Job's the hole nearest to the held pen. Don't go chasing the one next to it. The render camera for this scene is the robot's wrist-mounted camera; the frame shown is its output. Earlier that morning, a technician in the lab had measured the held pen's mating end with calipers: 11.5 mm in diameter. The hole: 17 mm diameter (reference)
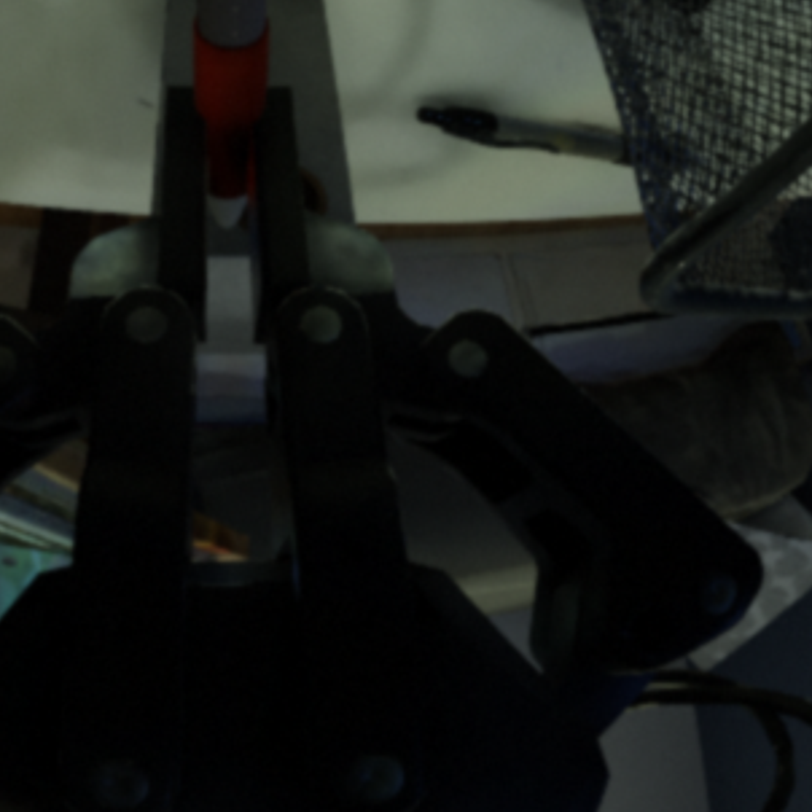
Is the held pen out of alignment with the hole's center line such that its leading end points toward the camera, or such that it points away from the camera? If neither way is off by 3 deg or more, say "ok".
ok
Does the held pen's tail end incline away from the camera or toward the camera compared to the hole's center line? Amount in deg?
2 deg toward
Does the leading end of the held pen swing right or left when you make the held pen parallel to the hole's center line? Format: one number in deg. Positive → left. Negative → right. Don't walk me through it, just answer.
0
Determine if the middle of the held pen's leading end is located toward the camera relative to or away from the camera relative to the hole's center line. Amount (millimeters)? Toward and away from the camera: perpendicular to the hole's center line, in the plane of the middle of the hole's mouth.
9 mm toward
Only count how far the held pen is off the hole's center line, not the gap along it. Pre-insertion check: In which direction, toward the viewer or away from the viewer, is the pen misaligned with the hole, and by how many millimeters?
Toward the viewer, 9 mm
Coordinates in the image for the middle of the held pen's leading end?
[226, 219]
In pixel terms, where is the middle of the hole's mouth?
[278, 200]
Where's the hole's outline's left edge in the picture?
[237, 198]
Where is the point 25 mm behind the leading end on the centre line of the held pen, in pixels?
[228, 145]
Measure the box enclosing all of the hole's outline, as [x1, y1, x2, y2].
[237, 168, 319, 235]
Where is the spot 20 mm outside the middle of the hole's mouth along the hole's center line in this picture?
[284, 141]
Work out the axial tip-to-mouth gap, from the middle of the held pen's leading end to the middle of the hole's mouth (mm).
5
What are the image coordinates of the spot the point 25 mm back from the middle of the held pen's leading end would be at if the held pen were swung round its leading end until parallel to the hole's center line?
[228, 140]
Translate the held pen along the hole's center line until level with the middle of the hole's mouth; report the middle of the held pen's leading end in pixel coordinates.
[226, 232]
